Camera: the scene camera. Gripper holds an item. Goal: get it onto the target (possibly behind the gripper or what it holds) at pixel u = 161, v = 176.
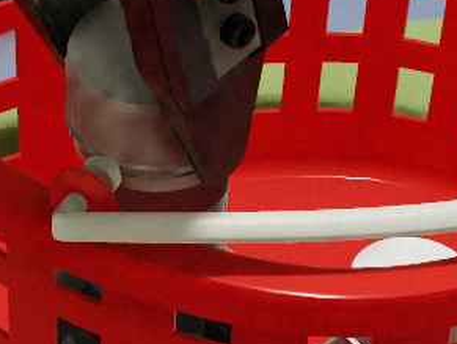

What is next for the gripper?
Swing the item's upper end 6° to the right and 6° away from the viewer, pivoting on its lower end. Shift the item 0.3 cm toward the viewer. Then guide it straight on.
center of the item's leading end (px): (161, 131)
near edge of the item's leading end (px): (158, 194)
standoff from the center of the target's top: 0.7 cm
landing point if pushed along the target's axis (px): (159, 165)
